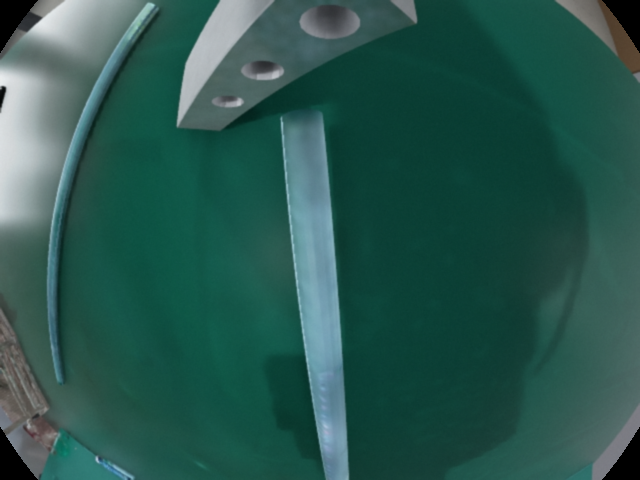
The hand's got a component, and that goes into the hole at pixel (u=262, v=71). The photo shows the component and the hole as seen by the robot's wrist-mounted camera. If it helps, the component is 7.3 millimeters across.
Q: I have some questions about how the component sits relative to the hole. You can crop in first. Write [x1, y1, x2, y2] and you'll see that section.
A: [150, 50, 460, 360]
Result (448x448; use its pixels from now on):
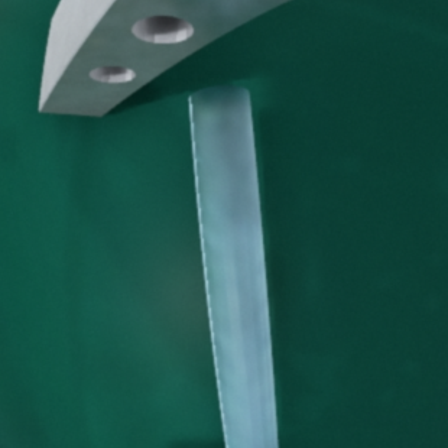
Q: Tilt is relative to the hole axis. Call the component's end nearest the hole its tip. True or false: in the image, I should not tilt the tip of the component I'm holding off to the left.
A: True
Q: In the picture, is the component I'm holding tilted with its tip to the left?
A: Yes
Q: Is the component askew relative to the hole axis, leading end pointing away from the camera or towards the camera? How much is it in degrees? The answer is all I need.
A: away, 1 degree
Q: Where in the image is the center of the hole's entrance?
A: [162, 30]
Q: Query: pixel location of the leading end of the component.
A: [219, 95]
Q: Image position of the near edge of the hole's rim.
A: [161, 15]
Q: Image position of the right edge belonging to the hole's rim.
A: [194, 31]
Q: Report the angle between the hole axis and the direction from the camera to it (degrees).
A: 62 degrees
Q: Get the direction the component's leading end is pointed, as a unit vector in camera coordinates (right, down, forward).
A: [-0.09, -0.98, -0.15]
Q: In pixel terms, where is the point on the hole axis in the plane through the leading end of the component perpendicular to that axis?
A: [157, 96]
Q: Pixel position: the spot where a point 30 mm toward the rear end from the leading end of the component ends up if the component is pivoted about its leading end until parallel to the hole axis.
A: [215, 336]
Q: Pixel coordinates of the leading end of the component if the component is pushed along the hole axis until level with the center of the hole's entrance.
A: [221, 29]
